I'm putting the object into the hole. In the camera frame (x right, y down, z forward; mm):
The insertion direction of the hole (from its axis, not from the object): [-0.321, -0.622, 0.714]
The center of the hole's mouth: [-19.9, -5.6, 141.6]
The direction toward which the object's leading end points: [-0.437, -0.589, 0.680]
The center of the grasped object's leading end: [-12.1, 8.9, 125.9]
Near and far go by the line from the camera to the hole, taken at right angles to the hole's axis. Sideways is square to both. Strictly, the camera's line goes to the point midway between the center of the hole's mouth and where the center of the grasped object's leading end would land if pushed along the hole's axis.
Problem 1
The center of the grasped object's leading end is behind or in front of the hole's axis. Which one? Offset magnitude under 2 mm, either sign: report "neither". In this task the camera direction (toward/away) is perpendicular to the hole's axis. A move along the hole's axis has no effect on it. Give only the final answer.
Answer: neither
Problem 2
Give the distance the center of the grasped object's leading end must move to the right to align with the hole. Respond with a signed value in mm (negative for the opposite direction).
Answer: -0.4
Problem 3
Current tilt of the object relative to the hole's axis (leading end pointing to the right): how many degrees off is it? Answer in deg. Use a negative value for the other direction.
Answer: -7
